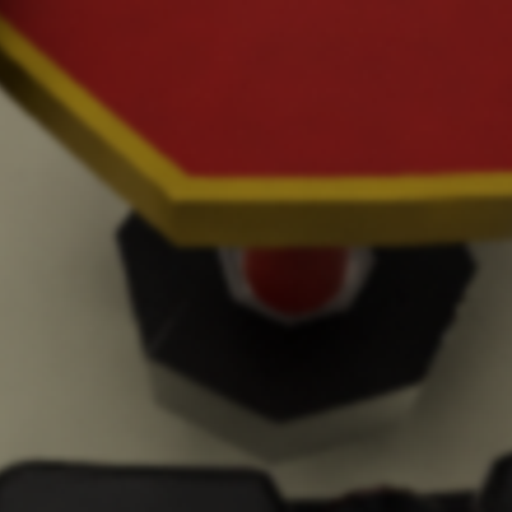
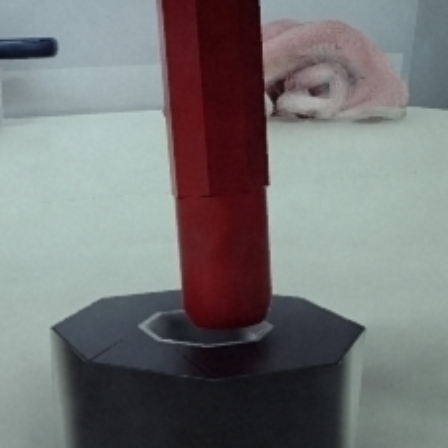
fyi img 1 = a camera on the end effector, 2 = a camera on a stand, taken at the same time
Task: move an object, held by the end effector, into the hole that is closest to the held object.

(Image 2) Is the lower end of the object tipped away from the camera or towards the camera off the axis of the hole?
towards

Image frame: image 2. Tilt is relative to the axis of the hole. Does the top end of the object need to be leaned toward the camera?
Yes

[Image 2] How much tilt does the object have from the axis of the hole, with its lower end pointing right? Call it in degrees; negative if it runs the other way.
+6

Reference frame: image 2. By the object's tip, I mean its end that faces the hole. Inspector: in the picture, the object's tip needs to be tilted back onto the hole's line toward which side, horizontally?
Left

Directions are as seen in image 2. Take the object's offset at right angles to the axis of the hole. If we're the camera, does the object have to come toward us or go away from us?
away from us

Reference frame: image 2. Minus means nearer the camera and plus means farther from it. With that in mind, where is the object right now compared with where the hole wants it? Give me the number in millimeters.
-3.0 mm
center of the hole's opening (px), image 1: (296, 253)
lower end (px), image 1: (293, 279)
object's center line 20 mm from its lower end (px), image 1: (304, 186)
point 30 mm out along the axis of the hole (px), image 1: (310, 131)
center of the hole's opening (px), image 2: (204, 326)
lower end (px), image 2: (228, 322)
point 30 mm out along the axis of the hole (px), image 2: (211, 121)
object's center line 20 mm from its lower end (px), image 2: (219, 185)
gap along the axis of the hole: 1.5 mm
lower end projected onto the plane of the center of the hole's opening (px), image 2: (228, 332)
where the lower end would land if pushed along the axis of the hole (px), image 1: (293, 284)
